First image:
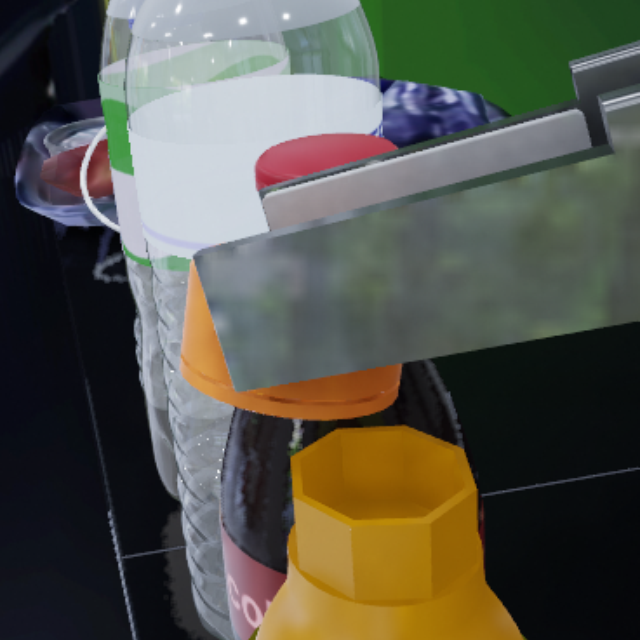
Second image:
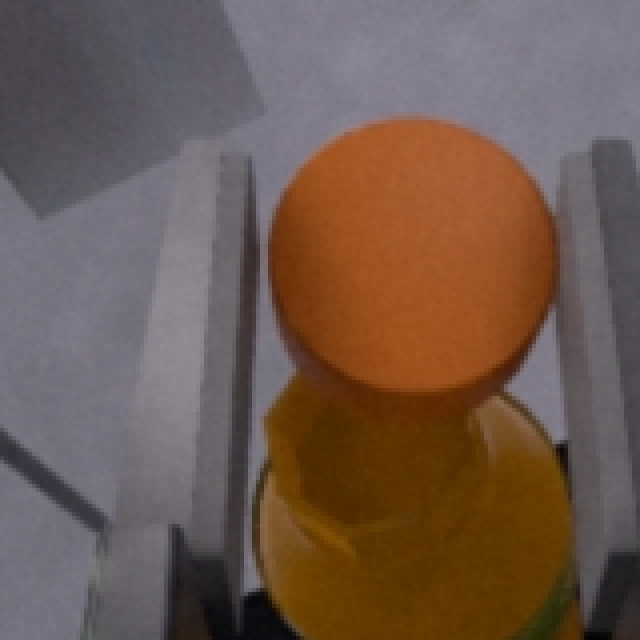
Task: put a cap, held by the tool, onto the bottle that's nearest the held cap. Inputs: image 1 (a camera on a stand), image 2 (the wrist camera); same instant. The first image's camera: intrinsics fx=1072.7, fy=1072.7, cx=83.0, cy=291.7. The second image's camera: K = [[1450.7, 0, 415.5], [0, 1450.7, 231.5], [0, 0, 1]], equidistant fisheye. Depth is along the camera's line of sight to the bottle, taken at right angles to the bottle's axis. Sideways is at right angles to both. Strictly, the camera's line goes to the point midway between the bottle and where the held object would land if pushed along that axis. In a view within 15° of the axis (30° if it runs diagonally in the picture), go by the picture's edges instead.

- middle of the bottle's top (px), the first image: [379, 472]
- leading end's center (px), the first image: [286, 378]
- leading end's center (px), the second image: [408, 293]
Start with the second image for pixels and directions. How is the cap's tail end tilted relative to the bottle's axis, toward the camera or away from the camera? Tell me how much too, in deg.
toward, 12°
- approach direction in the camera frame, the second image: [0.13, 0.44, 0.89]
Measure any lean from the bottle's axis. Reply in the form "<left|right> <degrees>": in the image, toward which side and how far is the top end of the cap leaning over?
right 6
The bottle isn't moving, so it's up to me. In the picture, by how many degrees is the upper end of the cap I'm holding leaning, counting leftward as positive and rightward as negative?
-6°
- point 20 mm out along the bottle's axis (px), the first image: [373, 350]
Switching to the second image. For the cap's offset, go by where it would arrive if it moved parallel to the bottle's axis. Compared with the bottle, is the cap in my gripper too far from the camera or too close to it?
It's too far from the camera.
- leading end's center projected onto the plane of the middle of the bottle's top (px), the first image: [292, 442]
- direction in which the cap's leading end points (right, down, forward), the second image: [-0.04, 0.30, 0.95]
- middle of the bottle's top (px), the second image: [367, 434]
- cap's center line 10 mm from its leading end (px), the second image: [411, 270]
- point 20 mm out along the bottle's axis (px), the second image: [339, 378]
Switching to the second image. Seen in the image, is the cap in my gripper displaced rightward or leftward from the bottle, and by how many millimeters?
Rightward, 11 mm
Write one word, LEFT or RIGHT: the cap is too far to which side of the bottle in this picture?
RIGHT
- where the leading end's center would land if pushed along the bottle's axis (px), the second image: [419, 328]
